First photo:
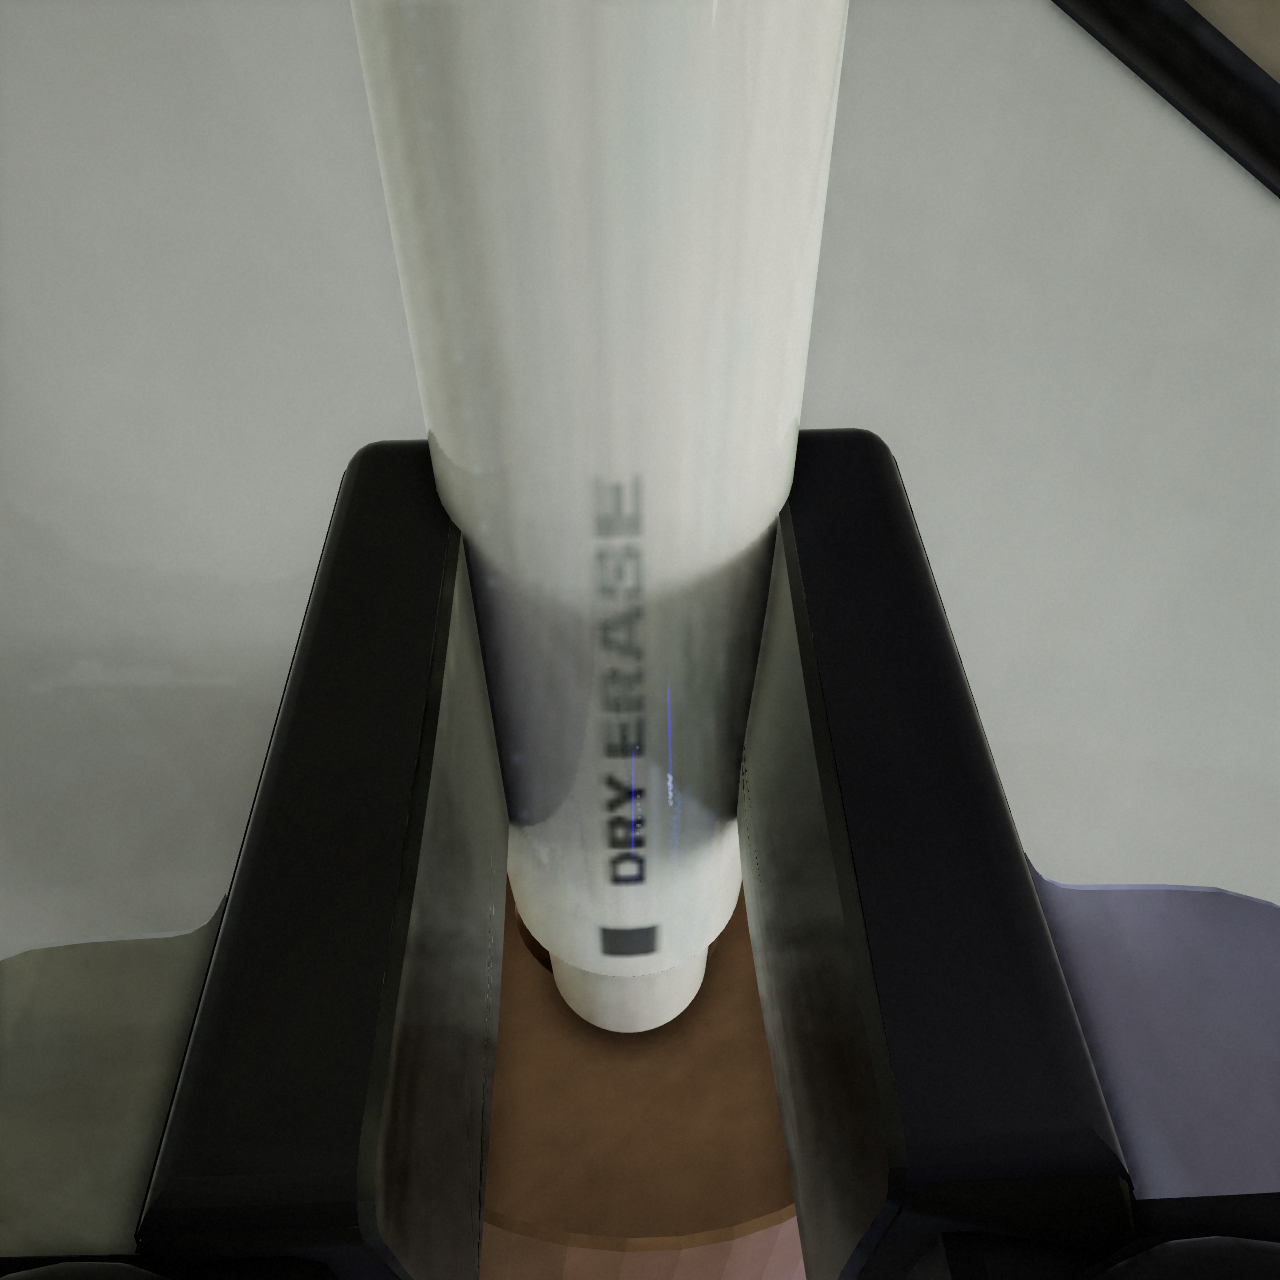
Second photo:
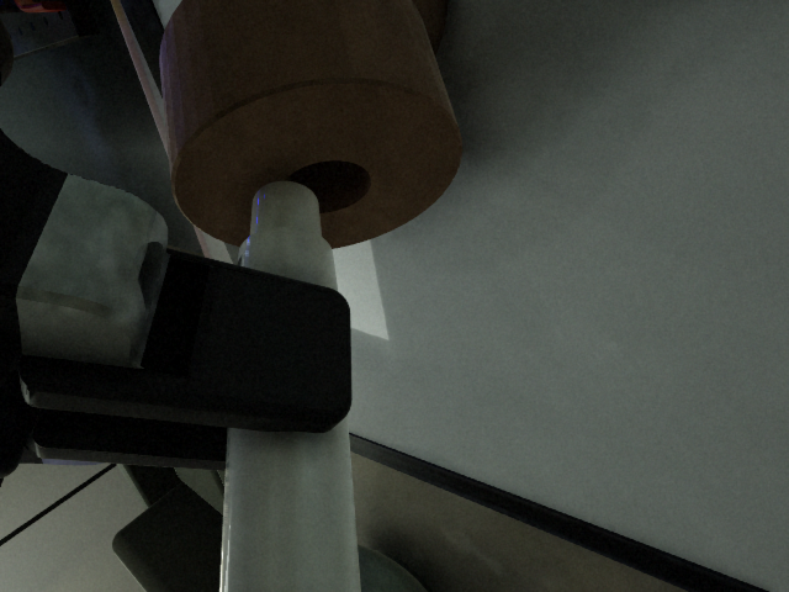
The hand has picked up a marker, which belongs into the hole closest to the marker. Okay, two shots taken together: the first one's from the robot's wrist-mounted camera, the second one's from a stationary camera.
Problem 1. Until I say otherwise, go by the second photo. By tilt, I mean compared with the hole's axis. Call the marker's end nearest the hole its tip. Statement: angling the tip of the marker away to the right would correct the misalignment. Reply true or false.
false
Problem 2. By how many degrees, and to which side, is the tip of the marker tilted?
6.2° to the right
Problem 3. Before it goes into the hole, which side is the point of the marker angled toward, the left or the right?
It's angled toward the right.
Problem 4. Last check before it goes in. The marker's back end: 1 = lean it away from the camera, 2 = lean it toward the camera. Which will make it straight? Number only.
1
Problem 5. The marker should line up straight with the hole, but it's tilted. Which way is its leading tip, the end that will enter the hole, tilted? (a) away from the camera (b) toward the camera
a
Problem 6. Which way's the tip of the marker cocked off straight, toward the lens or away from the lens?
Away
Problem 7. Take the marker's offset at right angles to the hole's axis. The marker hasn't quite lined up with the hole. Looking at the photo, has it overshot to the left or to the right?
It has overshot to the left.
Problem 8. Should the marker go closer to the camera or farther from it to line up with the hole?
Farther
